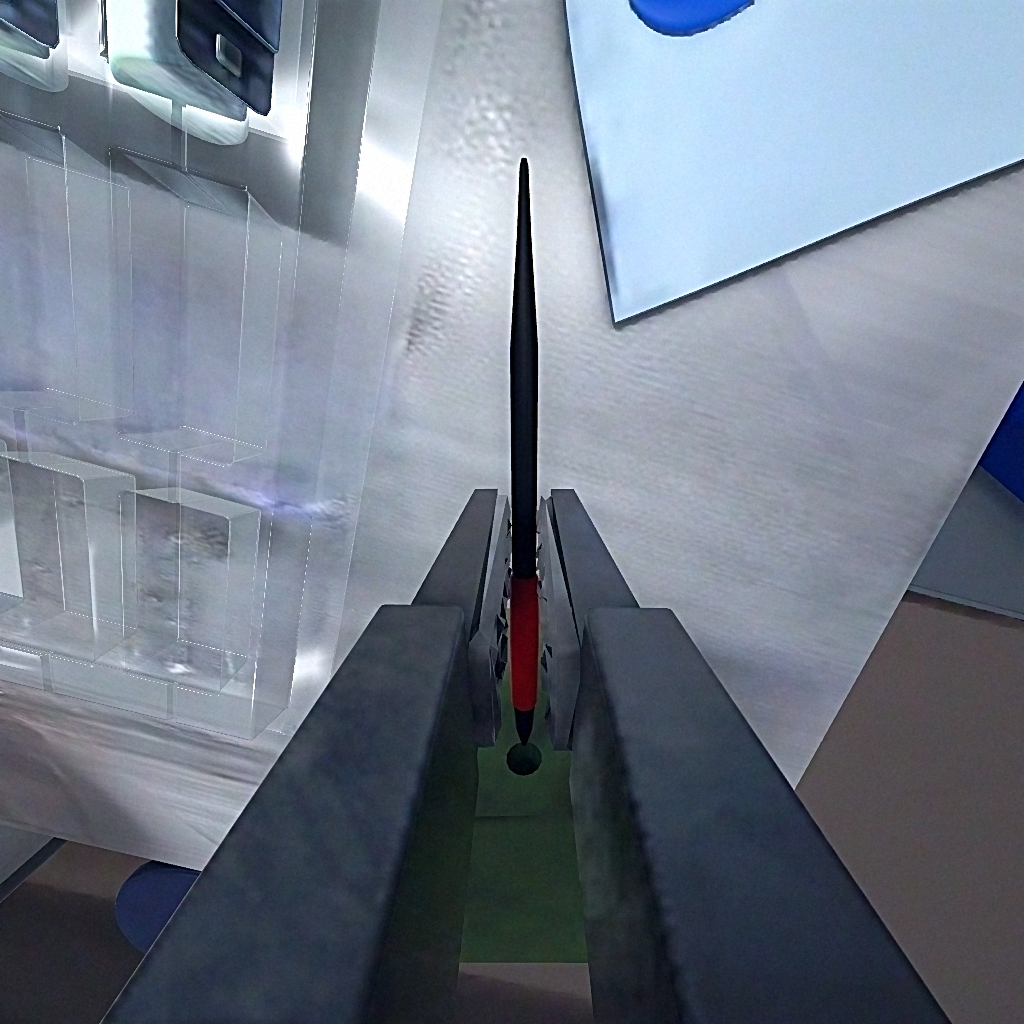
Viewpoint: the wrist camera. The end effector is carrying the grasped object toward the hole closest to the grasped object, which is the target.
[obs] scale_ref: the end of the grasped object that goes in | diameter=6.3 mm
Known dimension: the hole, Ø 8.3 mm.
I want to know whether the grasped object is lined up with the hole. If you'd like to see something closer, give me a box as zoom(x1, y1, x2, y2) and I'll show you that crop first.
zoom(400, 670, 600, 870)
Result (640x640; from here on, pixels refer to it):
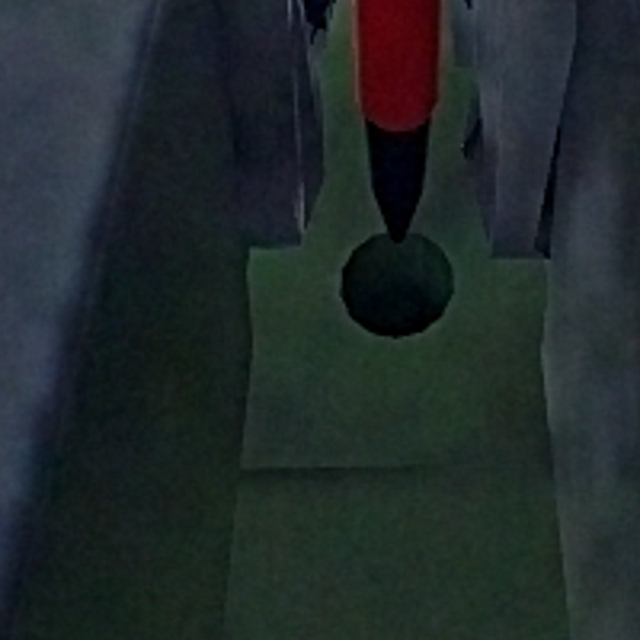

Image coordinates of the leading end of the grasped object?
(397, 235)

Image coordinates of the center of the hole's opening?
(396, 281)

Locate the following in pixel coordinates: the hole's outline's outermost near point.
(402, 338)

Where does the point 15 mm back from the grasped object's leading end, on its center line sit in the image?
(397, 68)

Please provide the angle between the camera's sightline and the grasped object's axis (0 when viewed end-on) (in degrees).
41 degrees

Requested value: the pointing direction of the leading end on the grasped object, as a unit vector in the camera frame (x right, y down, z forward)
[0.01, 0.96, 0.26]

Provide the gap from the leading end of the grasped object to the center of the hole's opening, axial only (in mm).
1.6 mm

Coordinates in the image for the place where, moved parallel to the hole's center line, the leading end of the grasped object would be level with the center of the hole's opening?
(399, 253)

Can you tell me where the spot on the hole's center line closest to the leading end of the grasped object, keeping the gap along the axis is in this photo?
(395, 263)

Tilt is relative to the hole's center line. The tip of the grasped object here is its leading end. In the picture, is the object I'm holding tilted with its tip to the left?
Yes

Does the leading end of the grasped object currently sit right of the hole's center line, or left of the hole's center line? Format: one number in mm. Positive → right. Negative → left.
0.4

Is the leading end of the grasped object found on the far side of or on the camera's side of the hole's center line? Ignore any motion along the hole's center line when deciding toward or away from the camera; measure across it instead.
Far side

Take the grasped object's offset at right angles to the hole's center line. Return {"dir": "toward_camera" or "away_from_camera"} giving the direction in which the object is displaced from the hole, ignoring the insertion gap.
{"dir": "away_from_camera"}
